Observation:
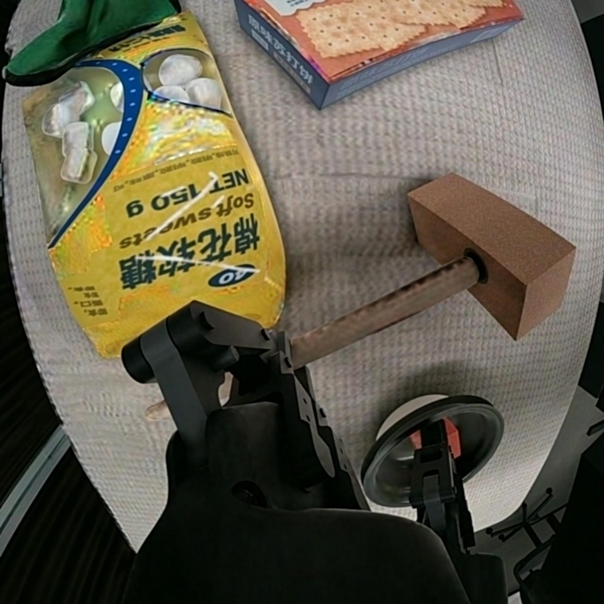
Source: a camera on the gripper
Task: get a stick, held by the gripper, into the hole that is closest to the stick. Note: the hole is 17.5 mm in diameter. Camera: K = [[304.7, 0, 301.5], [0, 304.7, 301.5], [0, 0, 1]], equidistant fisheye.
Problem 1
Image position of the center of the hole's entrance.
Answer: [475, 266]
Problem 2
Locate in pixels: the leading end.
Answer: [473, 267]
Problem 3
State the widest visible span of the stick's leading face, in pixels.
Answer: 25 px
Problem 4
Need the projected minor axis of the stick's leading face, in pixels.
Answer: 8 px
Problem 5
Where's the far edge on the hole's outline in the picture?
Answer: [469, 269]
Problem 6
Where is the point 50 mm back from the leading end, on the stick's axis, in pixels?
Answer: [393, 308]
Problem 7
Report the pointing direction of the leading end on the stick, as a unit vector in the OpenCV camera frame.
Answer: [0.87, -0.43, -0.23]
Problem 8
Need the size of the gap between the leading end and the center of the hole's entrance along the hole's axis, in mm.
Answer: 1.2 mm
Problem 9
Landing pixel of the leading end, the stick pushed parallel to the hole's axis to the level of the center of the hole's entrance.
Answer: [475, 266]
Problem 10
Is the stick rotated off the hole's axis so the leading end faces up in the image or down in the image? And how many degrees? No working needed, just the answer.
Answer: down, 3.1°
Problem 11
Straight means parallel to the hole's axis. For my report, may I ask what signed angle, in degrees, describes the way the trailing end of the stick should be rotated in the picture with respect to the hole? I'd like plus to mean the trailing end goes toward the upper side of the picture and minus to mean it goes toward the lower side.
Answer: -3.1°
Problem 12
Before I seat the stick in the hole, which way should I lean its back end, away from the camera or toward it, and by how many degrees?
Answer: Toward the camera, by 7.4 degrees.
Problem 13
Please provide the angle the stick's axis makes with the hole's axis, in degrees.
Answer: 8.1°
